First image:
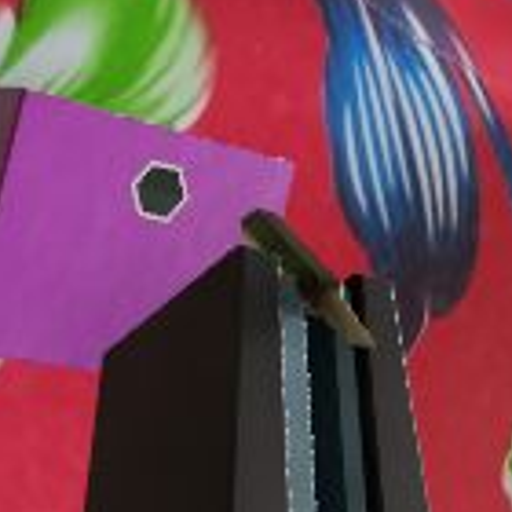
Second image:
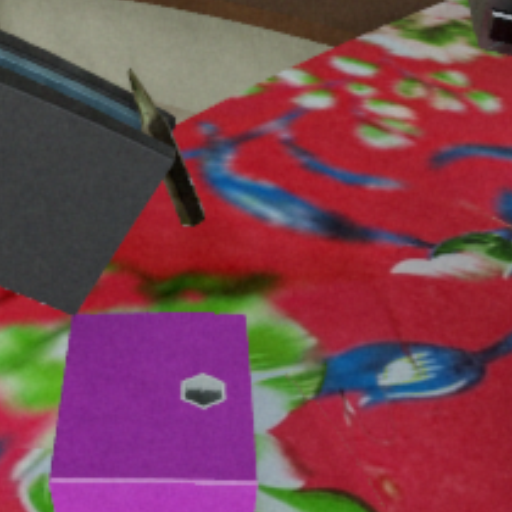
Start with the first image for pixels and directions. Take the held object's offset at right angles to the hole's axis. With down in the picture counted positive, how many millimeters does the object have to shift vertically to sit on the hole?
-1.1 mm
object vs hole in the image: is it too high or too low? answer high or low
low
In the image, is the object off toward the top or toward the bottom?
Bottom
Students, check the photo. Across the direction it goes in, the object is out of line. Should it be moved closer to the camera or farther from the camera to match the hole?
Farther
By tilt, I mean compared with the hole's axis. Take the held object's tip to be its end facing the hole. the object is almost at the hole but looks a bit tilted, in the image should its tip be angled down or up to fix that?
its tip should be angled down.
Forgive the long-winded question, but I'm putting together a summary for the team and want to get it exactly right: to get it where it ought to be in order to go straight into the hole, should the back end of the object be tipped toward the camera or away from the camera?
Away
